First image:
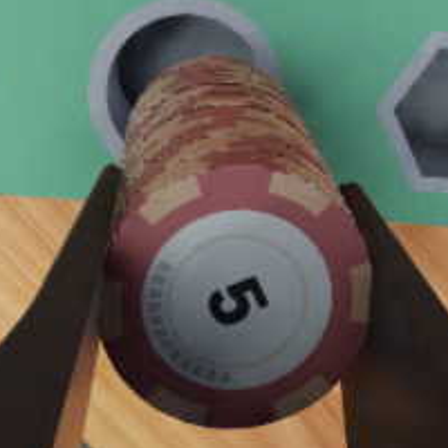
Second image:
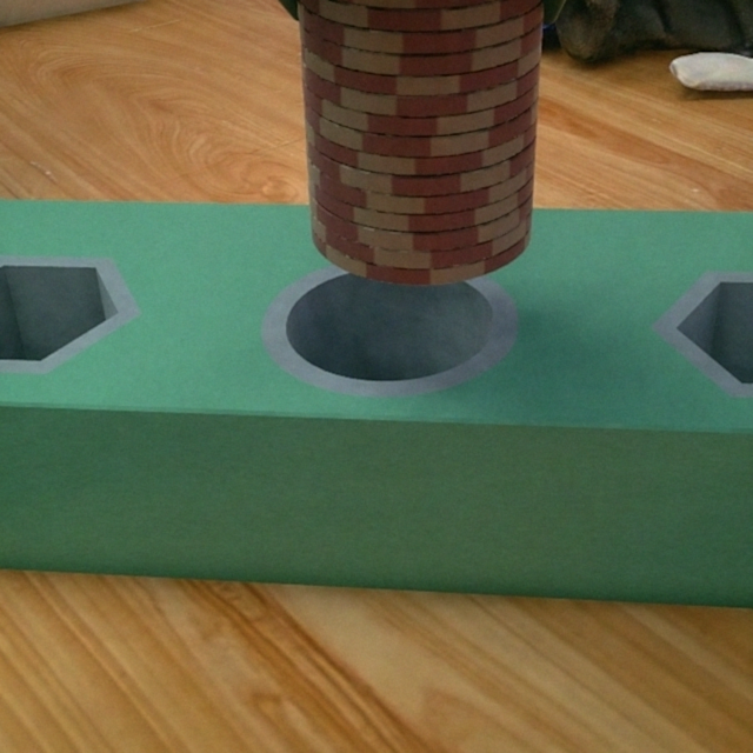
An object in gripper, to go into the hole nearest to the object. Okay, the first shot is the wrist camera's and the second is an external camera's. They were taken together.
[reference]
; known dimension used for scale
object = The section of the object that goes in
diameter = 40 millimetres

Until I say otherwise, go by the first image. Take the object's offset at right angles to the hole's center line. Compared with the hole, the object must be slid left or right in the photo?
Left

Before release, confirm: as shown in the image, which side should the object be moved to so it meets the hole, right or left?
Left

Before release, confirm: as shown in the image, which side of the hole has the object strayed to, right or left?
Right

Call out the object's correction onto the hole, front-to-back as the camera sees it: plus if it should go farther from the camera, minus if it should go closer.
-5.2 mm

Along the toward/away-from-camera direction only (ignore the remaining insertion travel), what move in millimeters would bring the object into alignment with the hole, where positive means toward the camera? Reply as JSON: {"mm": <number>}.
{"mm": 5.2}
